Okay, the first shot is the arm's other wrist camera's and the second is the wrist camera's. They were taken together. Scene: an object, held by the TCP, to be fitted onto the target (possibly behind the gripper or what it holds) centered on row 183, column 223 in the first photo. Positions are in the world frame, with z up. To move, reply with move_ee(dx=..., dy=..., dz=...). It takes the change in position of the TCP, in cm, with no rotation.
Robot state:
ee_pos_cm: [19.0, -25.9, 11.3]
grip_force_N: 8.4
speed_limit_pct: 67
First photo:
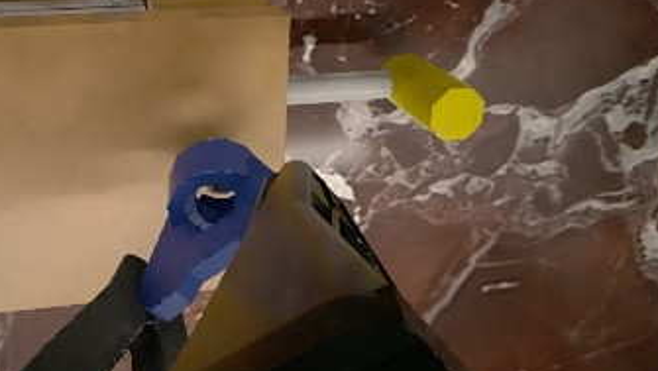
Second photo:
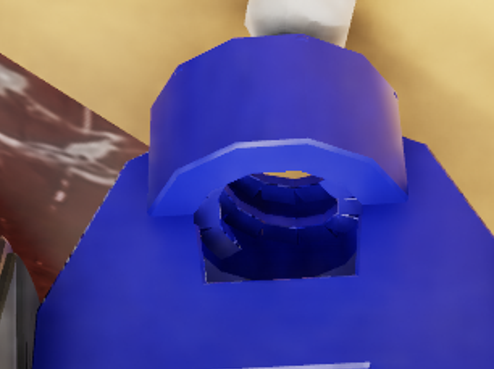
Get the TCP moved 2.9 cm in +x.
move_ee(dx=2.9, dy=0.0, dz=0.0)
